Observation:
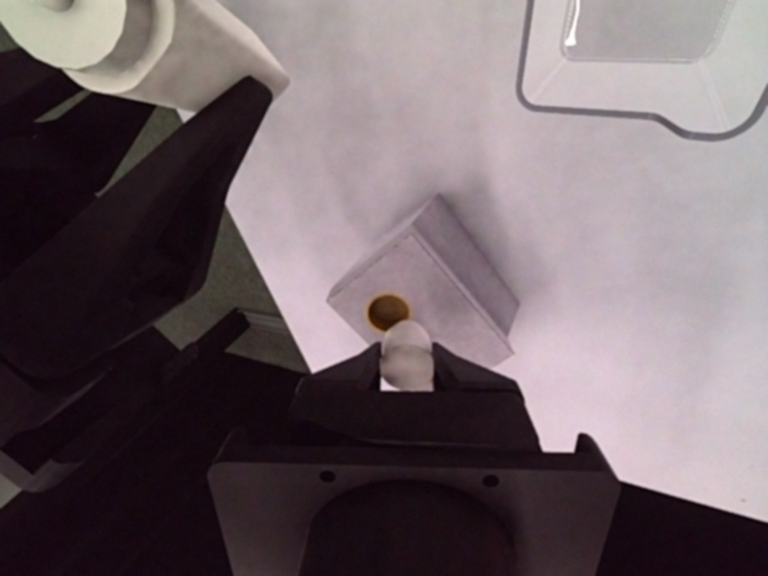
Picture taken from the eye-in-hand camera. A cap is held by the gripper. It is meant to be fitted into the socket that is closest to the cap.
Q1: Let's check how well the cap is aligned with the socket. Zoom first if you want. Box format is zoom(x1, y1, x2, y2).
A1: zoom(360, 260, 490, 390)
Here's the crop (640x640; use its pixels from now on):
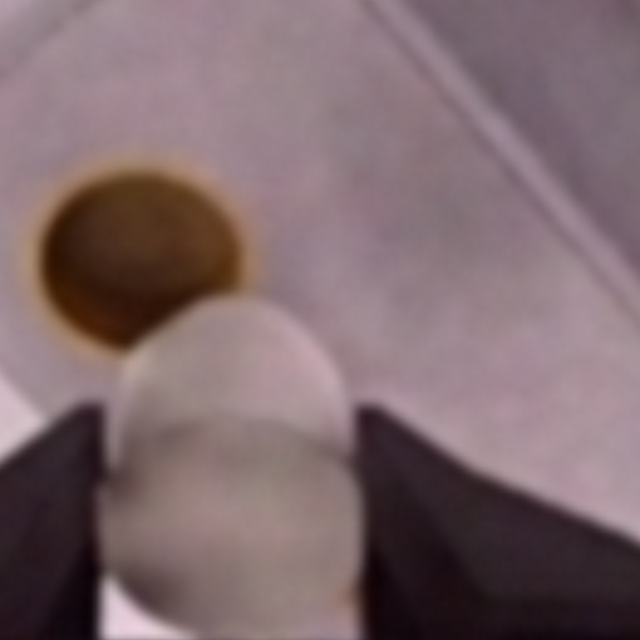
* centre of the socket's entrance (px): (140, 264)
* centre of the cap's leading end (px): (231, 394)
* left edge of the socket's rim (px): (37, 260)
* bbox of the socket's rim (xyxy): [38, 172, 242, 353]
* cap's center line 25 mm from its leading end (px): (231, 525)
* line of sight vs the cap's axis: 31 degrees
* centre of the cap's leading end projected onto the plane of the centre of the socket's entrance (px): (230, 290)
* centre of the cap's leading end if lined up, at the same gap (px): (131, 366)
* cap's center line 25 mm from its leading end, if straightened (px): (232, 528)
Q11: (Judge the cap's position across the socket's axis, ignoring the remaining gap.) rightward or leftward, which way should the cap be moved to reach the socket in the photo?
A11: leftward
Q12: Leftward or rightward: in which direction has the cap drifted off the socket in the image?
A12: Rightward
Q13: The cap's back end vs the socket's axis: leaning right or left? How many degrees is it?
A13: 0 degrees
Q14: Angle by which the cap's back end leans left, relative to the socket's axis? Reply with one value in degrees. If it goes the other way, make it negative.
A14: 0
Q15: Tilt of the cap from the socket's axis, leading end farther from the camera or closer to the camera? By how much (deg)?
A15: farther, 1 degree
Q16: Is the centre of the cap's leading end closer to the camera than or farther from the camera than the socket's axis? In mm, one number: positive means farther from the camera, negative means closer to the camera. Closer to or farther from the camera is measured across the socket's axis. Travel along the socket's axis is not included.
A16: 3
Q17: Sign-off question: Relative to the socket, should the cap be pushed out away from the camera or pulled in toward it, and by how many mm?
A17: In toward the camera, 3 mm
